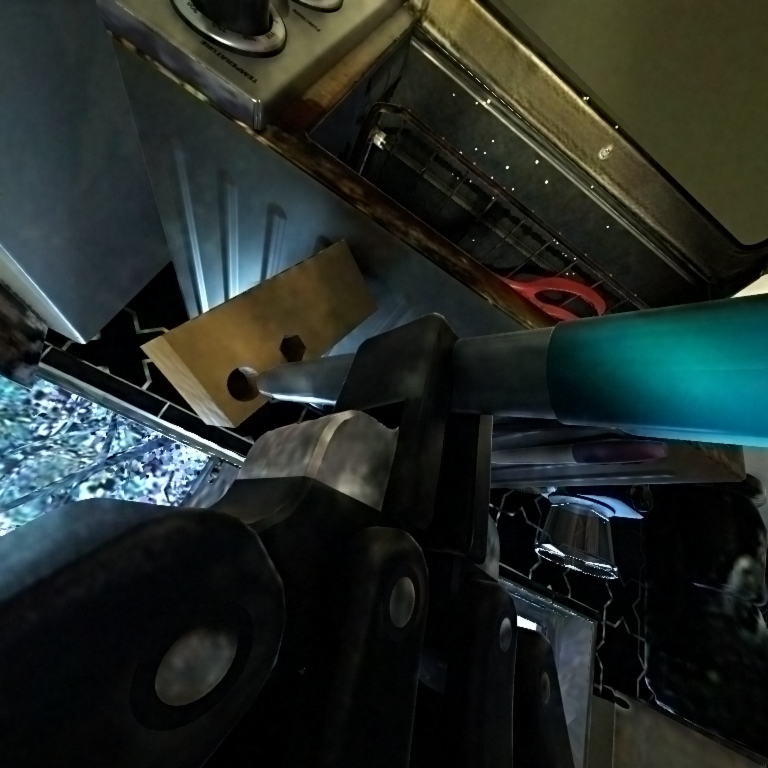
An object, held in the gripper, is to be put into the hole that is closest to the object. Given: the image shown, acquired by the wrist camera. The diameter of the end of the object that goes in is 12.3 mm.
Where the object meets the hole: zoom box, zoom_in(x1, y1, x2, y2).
zoom_in(190, 310, 350, 470)
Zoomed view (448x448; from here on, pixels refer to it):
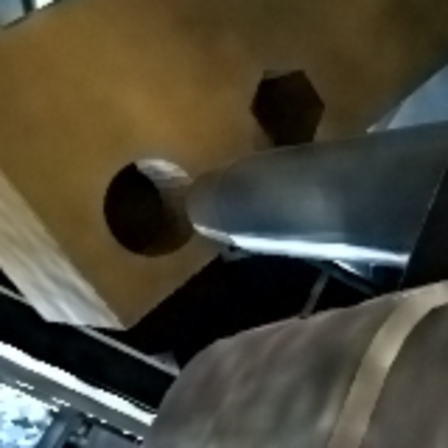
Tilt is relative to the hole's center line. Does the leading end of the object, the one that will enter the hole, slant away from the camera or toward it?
away
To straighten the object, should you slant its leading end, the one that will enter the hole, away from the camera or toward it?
toward
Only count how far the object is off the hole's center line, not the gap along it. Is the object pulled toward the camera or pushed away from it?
pushed
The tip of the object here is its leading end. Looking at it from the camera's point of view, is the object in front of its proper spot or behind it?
behind
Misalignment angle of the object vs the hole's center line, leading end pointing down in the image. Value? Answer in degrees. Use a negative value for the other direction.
-1
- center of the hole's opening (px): [154, 207]
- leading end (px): [219, 203]
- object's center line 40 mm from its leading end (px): [403, 197]
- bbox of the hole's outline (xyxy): [103, 158, 200, 256]
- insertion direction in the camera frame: [-0.73, 0.04, 0.68]
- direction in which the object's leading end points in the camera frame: [-0.71, 0.01, 0.70]
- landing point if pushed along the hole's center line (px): [165, 208]
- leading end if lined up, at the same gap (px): [207, 202]
